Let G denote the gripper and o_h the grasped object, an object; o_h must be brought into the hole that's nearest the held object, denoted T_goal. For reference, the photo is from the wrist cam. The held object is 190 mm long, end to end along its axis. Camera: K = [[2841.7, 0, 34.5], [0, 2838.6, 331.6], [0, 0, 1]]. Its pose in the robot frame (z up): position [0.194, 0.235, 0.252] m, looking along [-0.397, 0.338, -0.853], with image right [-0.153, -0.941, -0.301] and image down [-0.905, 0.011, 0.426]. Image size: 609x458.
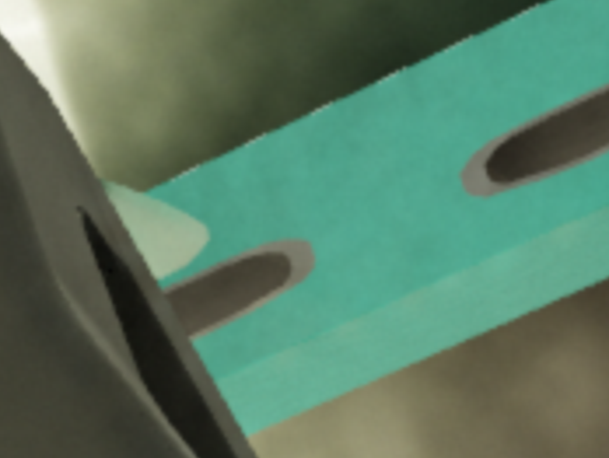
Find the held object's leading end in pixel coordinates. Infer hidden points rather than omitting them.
(153, 273)
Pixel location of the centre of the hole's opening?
(192, 308)
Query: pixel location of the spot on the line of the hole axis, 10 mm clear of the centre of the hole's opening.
(150, 299)
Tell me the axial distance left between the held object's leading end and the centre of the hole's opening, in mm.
10.0 mm
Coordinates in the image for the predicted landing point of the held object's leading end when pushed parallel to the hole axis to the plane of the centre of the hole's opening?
(195, 283)
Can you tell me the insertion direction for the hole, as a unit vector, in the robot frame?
[-0.47, 0.00, -0.88]
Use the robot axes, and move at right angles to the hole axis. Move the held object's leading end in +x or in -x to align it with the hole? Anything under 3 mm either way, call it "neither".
neither
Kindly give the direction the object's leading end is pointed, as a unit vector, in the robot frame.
[-0.47, 0.01, -0.88]
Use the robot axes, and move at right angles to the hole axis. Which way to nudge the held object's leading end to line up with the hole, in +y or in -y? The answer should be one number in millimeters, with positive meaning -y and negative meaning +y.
-0.2
